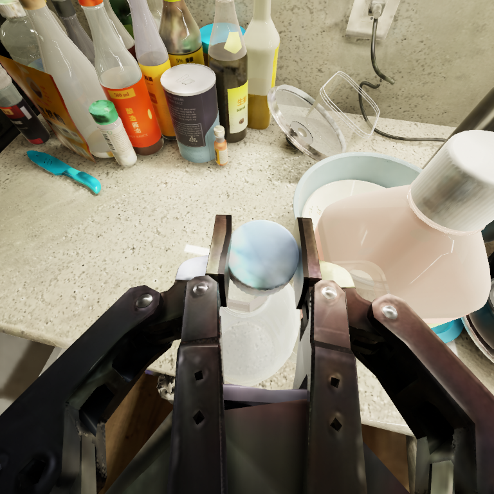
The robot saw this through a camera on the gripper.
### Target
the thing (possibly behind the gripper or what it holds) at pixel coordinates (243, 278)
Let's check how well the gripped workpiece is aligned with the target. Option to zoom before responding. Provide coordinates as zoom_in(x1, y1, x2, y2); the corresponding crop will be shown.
zoom_in(190, 200, 340, 350)
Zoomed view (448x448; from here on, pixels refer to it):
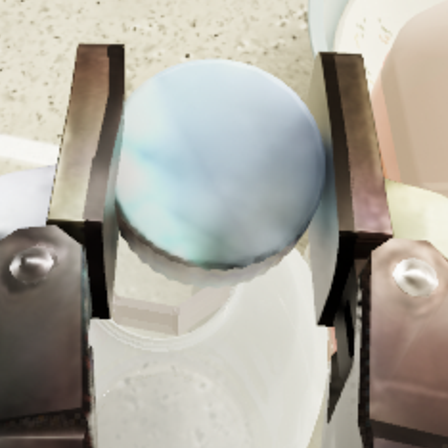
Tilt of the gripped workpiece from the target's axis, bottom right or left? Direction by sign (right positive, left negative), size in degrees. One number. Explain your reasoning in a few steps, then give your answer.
Bottom at (209, 186)
10 mm back along its center line: (213, 167)
If it were straight, that would be at (213, 157)
The difference has a component of 0.7 px right
At about 6.76 px/mm, that's 0.7 / 6.76 = 0.1 mm
Its rear end leans asin(0.1 / 10) = 1° that way, so its bottom points left
So: -1
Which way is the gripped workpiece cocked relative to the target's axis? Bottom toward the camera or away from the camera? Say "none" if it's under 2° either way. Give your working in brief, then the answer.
Bottom at (209, 186)
10 mm back along its center line: (213, 167)
If it were straight, that would be at (213, 157)
The difference has a component of 9.7 px toward the camera
At about 5.98 px/mm, that's 9.7 / 5.98 = 1.6 mm
Its rear end leans asin(1.6 / 10) = 9° that way, so its bottom points away from the camera
So: away
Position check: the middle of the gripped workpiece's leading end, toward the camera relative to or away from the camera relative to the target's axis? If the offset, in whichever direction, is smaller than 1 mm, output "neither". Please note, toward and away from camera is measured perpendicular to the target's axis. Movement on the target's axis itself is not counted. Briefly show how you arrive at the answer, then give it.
Bottom at (209, 186), target at (160, 235)
Gap along the axis ≈ 5.4 mm
Pushed straight on, it lands at (208, 201)
Its miss has a component of 36.3 px away from the camera
Scale that way ≈ 5.63 px/mm
Offset = 36.3 / 5.63 = 6.4 mm
So: away
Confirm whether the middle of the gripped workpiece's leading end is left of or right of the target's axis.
right
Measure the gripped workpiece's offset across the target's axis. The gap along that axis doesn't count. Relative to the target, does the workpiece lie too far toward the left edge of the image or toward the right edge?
It lies too far toward the right edge.
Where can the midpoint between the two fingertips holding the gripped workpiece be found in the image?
(213, 93)
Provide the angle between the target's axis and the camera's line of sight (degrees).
23
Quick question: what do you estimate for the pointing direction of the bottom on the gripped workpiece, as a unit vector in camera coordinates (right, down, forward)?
[-0.01, 0.35, 0.94]
